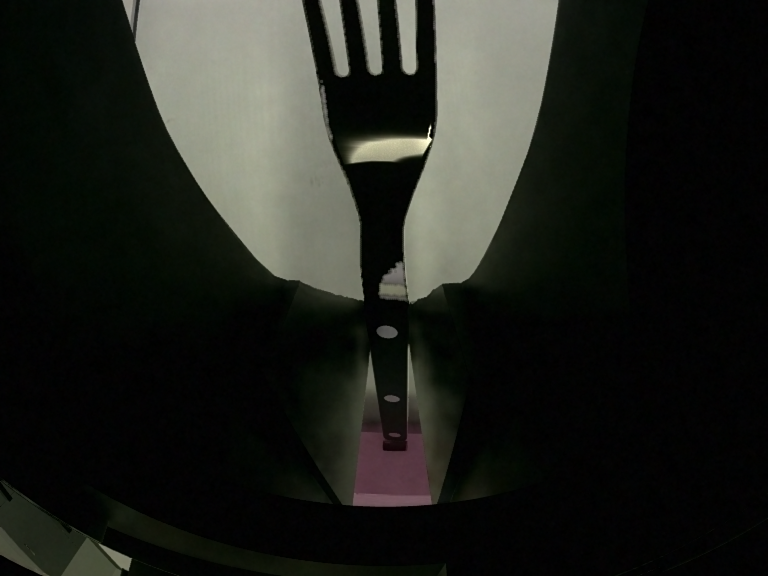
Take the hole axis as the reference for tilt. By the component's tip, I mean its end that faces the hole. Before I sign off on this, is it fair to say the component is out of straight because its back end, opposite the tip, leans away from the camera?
No
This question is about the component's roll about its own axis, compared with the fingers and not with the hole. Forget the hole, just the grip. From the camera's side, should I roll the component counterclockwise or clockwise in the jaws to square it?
counterclockwise
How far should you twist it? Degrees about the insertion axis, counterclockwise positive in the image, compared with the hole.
+6
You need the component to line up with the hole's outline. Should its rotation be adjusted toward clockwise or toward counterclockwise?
It should be adjusted toward counterclockwise.
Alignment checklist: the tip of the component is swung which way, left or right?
right
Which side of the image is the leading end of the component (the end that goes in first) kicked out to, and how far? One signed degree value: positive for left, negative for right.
-3°
